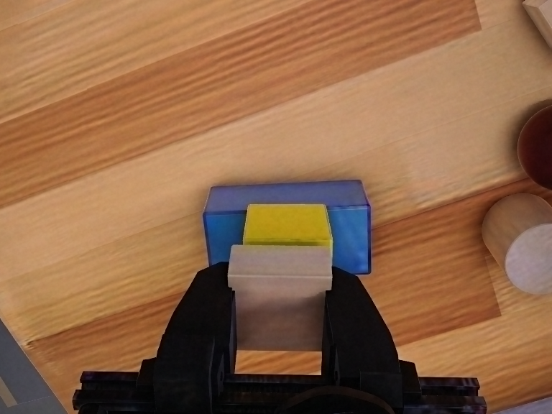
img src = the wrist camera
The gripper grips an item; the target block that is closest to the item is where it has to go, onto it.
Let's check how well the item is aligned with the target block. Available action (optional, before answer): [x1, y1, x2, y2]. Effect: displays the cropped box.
[160, 160, 370, 370]
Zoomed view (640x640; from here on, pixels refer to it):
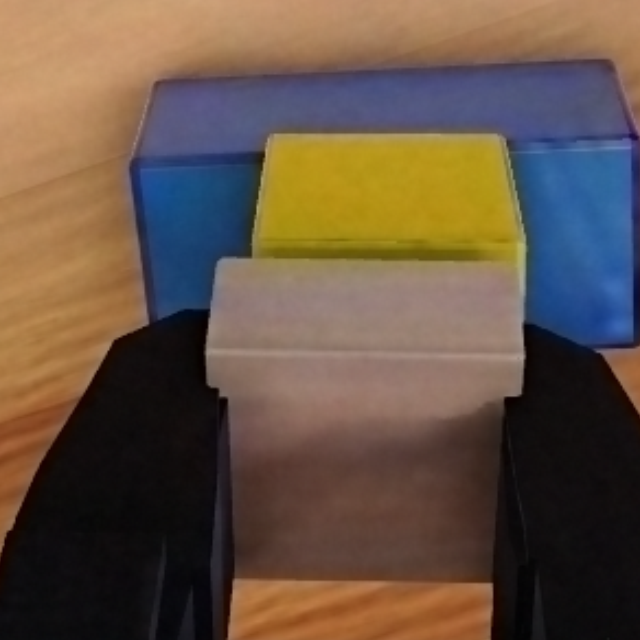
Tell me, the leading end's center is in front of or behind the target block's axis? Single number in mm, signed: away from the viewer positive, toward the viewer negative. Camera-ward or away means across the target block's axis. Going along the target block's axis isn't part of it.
-2
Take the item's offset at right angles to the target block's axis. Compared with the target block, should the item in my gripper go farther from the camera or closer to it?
It should go farther from the camera.
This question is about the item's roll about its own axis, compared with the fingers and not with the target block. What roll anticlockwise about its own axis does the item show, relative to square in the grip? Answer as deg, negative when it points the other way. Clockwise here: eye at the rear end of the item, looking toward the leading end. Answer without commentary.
0
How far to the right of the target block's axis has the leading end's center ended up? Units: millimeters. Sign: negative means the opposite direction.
-2
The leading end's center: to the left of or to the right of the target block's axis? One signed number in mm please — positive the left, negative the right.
+2
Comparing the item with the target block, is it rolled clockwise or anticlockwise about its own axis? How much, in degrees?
1° clockwise
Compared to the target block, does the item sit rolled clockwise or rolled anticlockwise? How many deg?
1° clockwise
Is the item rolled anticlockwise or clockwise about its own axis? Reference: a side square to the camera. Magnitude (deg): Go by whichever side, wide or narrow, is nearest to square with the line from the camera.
0°
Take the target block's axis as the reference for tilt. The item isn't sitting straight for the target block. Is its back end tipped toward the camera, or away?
Away
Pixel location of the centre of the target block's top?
(388, 367)
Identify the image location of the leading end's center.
(365, 373)
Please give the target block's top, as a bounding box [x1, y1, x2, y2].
[250, 240, 529, 489]
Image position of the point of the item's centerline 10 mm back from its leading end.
(364, 440)
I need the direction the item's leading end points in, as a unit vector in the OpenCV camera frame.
[0.02, -0.56, 0.83]
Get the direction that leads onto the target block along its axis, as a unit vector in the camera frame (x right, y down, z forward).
[0.01, -0.38, 0.92]
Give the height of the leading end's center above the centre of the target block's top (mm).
5
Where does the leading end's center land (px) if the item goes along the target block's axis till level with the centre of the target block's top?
(365, 349)
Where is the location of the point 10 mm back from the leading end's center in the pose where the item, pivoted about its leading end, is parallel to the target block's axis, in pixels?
(364, 424)
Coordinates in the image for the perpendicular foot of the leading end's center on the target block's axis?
(389, 392)
